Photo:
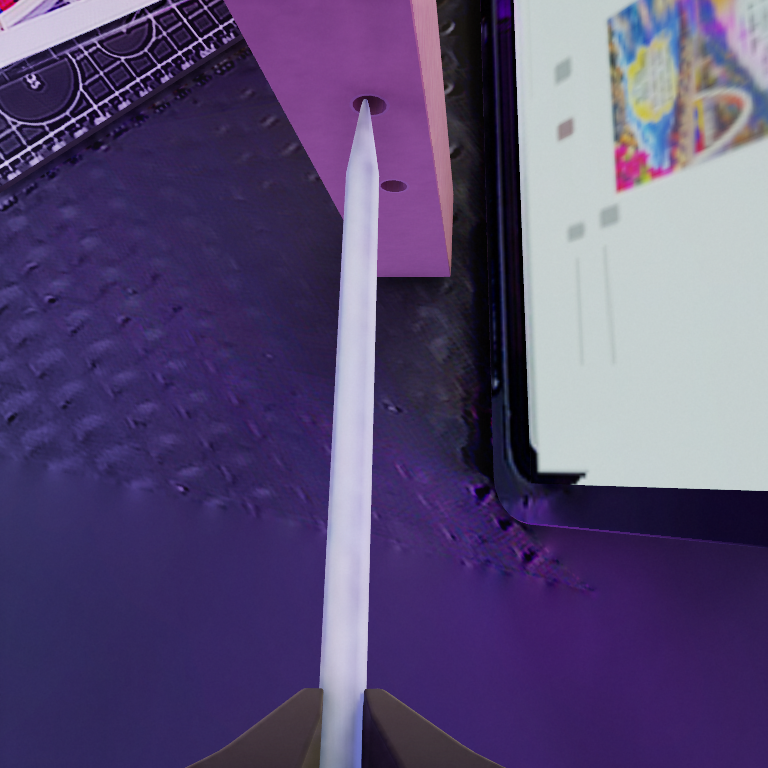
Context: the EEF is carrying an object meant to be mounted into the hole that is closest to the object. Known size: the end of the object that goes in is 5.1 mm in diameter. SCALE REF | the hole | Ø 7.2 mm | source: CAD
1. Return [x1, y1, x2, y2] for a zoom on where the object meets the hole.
[260, 60, 450, 250]
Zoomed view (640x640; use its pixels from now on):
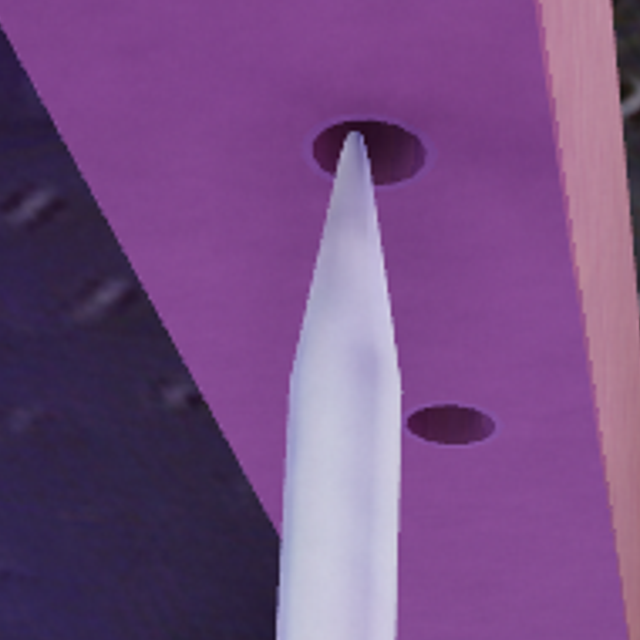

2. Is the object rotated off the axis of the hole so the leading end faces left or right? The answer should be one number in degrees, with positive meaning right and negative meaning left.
-1

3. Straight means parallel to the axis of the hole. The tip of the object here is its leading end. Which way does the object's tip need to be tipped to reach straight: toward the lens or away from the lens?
Toward the lens, by 15°.

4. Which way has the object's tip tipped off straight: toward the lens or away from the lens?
Away from the lens, by 15°.

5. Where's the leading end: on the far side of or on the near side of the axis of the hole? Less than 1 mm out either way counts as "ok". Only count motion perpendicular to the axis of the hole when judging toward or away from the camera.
near side

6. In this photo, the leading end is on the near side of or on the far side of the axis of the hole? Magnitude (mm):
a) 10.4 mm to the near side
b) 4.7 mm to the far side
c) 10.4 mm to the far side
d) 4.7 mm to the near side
d

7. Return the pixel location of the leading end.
(354, 137)

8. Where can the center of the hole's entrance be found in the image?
(369, 153)

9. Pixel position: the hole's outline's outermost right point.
(427, 157)

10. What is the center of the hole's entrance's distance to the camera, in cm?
14.2 cm

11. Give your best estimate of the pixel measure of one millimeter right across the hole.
16.3

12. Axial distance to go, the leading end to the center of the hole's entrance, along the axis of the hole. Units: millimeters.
1.8 mm

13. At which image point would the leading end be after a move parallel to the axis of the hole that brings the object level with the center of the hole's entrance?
(356, 108)
